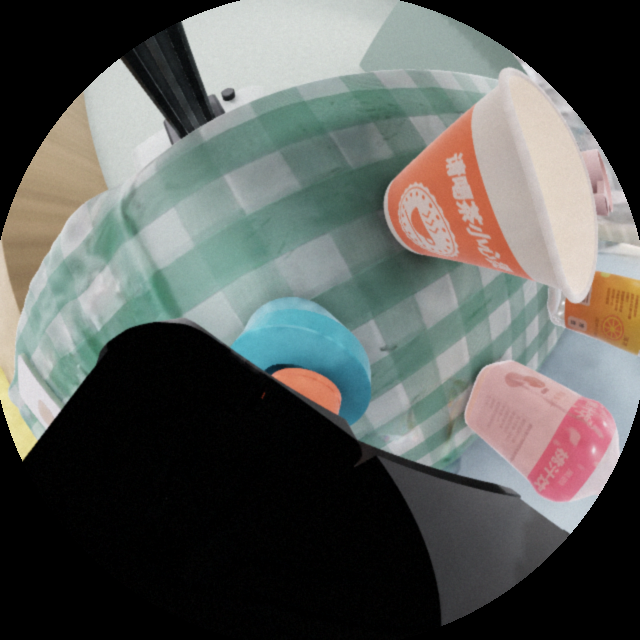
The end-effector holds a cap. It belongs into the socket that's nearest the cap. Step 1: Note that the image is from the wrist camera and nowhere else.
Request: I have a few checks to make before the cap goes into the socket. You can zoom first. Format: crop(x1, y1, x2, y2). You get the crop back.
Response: crop(210, 280, 360, 430)
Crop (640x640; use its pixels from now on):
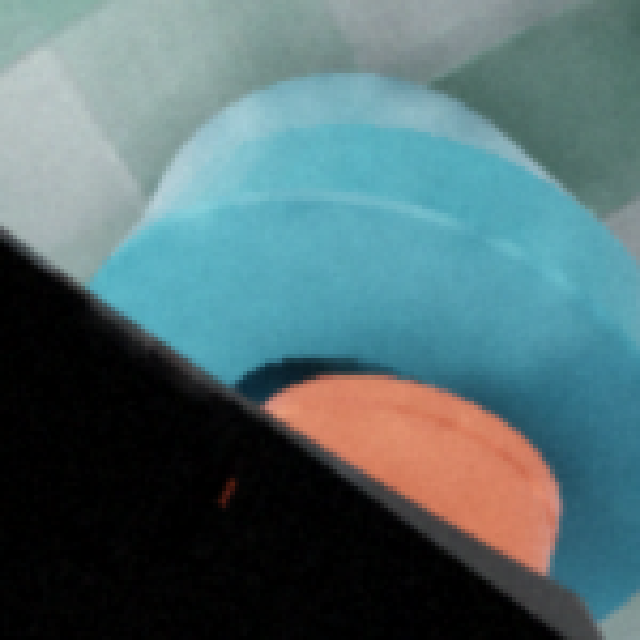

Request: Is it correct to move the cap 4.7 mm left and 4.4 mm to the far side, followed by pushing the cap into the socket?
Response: Not yet. Tilt the cap's back end 6° to the near side, pivoting on its leading end. Then make that move, and guide it straight in.
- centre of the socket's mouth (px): (355, 480)
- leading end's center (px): (398, 491)
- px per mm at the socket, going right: 9.3
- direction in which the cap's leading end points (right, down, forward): [0.18, -0.53, 0.83]
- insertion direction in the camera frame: [0.16, -0.45, 0.88]
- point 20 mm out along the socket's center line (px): (303, 624)
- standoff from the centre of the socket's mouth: 3.5 mm
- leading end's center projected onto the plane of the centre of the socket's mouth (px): (405, 468)
